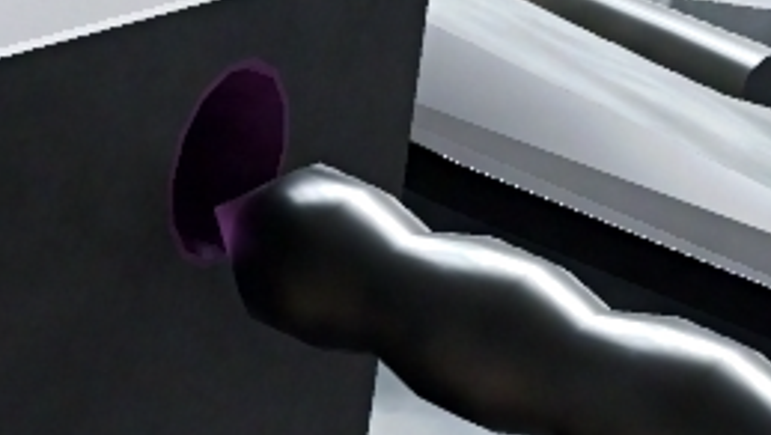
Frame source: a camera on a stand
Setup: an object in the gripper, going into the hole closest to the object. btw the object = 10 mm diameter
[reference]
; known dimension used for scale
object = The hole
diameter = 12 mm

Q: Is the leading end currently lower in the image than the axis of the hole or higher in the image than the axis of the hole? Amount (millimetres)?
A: 2.8 mm lower
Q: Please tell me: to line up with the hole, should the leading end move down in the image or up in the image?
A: Up
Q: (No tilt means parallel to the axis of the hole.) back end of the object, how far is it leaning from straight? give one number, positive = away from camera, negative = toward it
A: -3.1°
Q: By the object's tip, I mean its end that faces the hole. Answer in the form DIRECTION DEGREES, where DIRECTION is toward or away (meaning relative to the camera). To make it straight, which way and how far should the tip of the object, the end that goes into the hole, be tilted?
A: toward 3.1
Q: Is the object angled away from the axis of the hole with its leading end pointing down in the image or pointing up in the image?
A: Up
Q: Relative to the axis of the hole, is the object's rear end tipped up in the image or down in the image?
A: Down
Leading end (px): x=214, y=208
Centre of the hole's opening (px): x=230, y=163
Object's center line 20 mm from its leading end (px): x=493, y=334
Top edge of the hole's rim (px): x=260, y=67
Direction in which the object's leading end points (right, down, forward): [-0.72, -0.31, 0.62]
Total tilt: 5.9°
